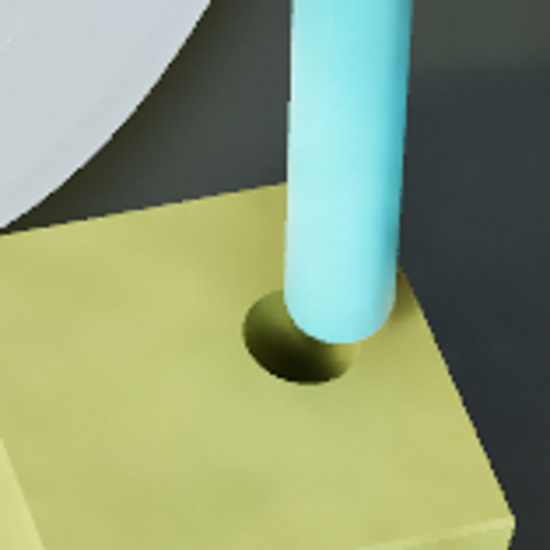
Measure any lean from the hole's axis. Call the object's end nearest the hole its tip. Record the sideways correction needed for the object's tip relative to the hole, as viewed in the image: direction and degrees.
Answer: Left, 7.0°

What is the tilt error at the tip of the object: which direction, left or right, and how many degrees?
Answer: Right, 7.0°

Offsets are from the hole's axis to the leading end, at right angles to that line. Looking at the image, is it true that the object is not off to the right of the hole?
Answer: No

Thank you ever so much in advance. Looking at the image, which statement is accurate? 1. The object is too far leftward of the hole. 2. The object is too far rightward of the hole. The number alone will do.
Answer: 2

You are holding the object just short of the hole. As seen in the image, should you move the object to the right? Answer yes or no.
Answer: No

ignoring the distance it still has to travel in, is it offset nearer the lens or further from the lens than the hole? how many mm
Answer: further from the lens, 1.6 mm

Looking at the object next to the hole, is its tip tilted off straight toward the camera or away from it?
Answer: Its tip is tilted off away from the camera.
